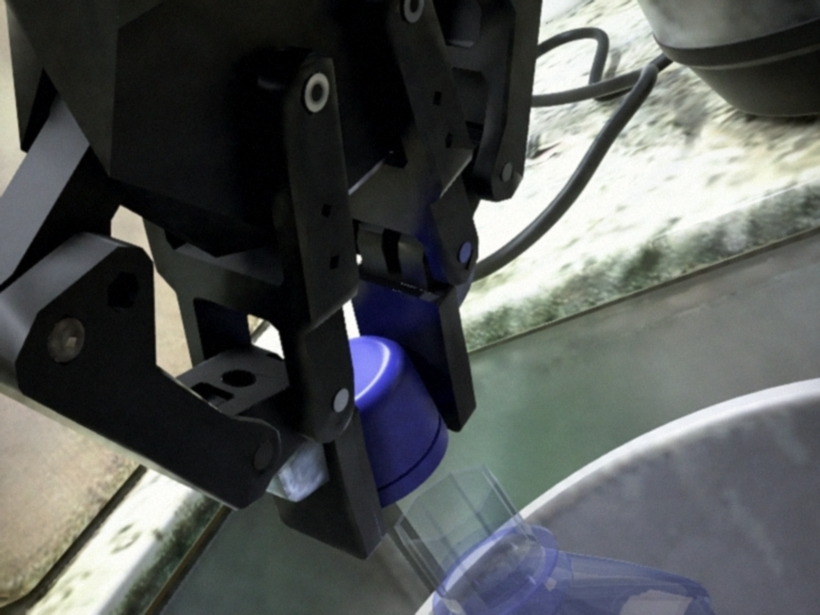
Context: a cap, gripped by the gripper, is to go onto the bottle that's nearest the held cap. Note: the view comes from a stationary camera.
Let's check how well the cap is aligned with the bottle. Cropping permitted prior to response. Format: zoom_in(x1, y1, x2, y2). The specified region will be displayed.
zoom_in(270, 345, 540, 615)
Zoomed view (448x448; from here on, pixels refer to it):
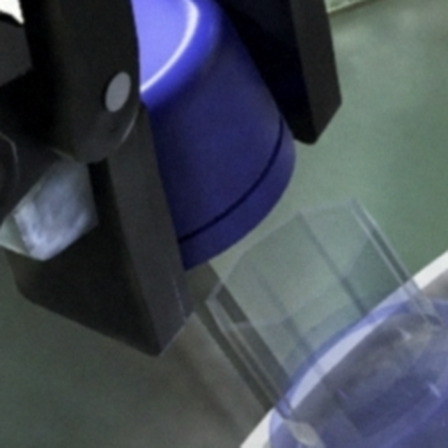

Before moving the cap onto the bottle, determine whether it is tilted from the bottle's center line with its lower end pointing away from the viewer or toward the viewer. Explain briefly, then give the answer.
Lower end at (179, 190)
10 mm back along its center line: (146, 131)
If it were straight, that would be at (136, 129)
The difference has a component of 5.6 px toward the viewer
At about 2.85 px/mm, that's 5.6 / 2.85 = 2.0 mm
Its top leans asin(2.0 / 10) = 12° that way, so its lower end points away from the viewer
Answer: Away

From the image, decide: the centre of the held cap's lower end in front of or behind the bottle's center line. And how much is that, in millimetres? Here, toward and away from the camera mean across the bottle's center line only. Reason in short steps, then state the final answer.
Lower end at (179, 190), bottle at (290, 263)
Gap along the axis ≈ 19.7 mm
Pushed straight on, it lands at (260, 307)
Its miss has a component of 18.8 px toward the viewer
Scale that way ≈ 3.49 px/mm
Offset = 18.8 / 3.49 = 5.4 mm
Answer: 5.4 mm in front

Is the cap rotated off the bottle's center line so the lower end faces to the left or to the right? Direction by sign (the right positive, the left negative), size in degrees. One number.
-5
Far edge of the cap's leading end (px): (144, 133)
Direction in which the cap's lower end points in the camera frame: [0.39, 0.79, 0.47]
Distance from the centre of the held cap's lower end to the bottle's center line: 8.4 mm
